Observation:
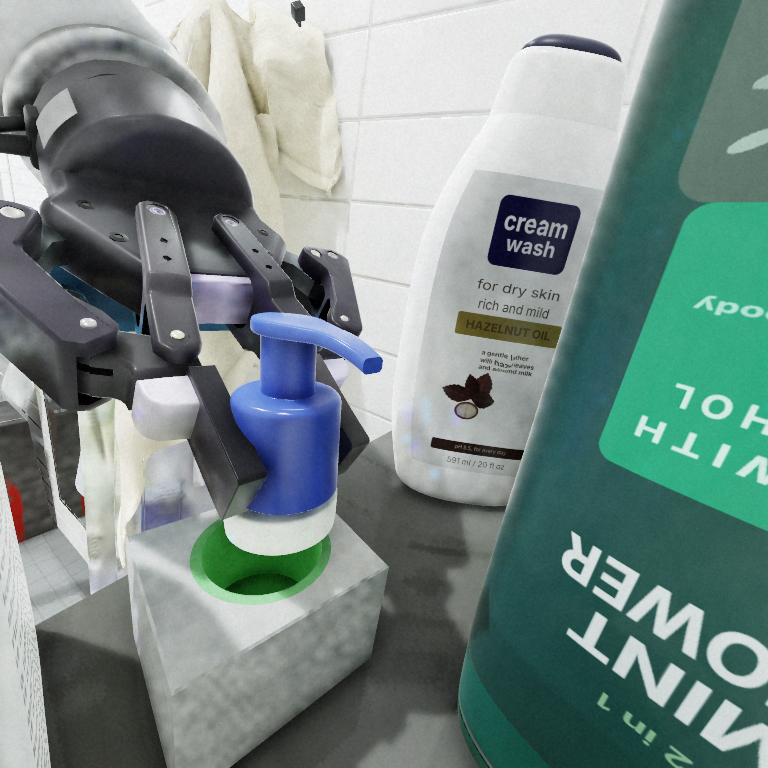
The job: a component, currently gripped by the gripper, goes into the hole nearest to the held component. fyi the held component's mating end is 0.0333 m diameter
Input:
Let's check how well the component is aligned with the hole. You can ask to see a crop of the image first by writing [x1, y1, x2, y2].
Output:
[90, 210, 490, 610]
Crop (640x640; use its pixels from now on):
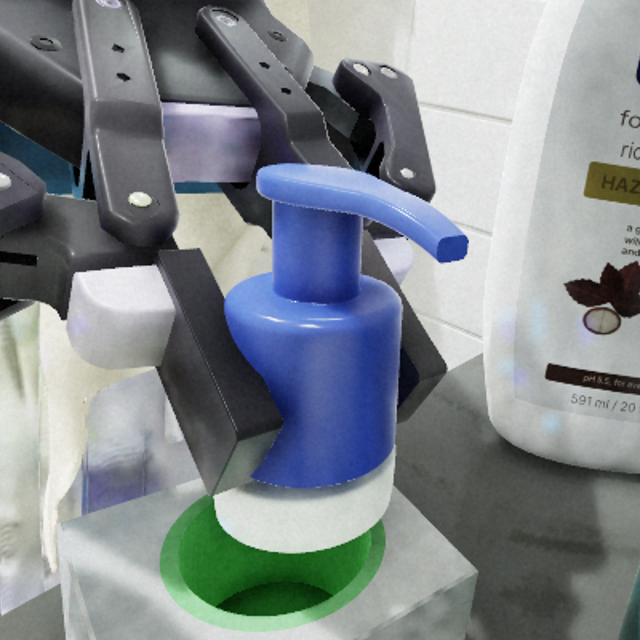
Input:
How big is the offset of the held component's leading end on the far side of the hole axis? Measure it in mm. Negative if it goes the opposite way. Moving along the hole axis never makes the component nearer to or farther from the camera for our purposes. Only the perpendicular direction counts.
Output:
5
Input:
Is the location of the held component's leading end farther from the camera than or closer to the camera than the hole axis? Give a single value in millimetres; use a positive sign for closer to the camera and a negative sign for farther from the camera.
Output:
-5
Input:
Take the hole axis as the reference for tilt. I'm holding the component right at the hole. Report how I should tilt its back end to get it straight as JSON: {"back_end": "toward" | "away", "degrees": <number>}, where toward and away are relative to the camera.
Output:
{"back_end": "toward", "degrees": 3.0}
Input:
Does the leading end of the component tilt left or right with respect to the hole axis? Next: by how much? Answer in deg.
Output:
2.4 deg right
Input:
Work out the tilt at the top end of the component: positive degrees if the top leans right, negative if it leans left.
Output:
-2.4°
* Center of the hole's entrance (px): (279, 538)
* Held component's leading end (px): (306, 493)
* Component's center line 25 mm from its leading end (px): (309, 377)
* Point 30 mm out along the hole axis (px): (287, 402)
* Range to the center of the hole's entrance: 12.9 cm
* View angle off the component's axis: 53.2 deg
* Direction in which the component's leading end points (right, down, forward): [-0.10, 0.95, 0.29]
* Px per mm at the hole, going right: 5.5
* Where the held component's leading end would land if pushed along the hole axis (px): (304, 519)
